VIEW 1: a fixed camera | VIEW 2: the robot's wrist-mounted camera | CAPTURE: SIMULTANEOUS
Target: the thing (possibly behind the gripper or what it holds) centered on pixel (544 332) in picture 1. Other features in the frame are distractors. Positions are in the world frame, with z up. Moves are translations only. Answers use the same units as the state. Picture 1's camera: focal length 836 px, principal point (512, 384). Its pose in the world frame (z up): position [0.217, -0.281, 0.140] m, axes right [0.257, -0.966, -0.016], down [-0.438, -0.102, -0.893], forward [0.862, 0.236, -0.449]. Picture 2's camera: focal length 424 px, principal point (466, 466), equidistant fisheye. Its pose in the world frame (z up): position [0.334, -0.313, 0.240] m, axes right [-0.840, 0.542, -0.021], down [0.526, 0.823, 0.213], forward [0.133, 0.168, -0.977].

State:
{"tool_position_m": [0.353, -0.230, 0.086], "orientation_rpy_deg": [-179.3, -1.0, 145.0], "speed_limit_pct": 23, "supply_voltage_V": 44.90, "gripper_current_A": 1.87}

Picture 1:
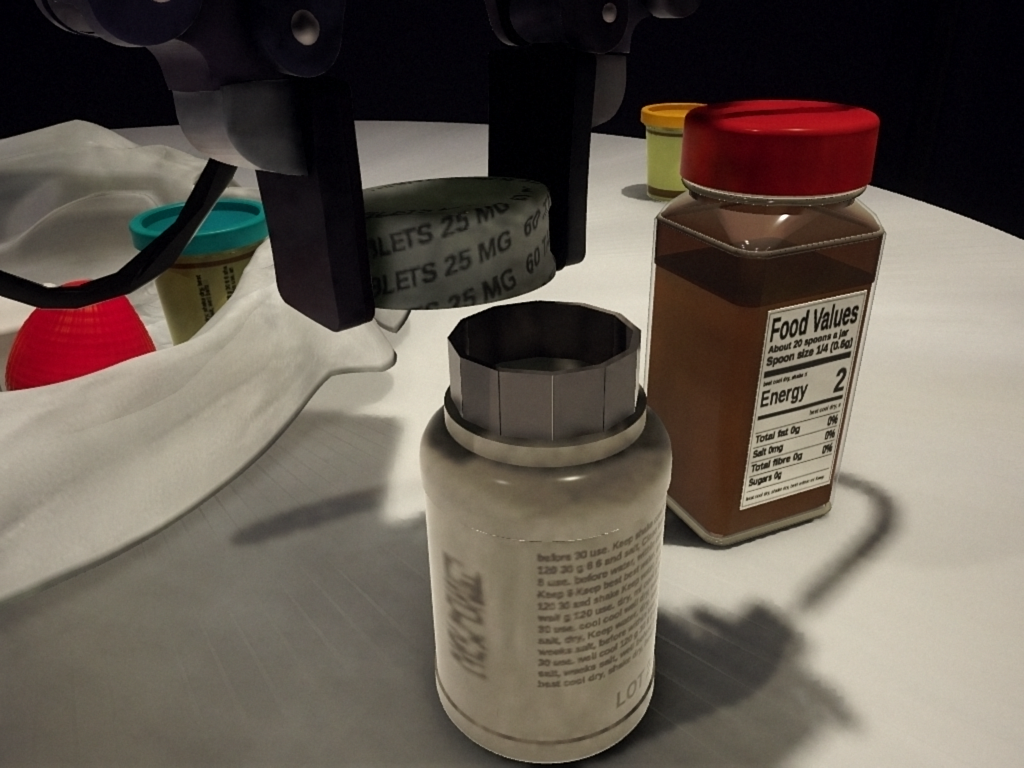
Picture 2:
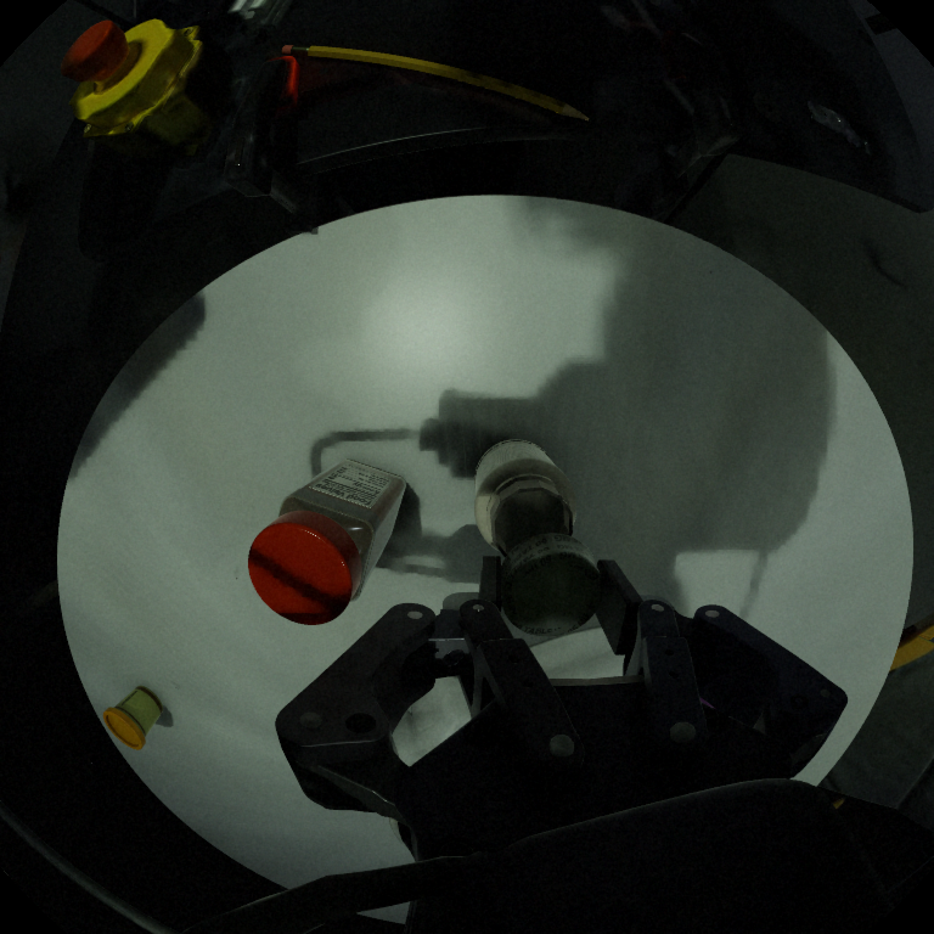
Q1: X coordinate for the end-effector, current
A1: 0.353 m
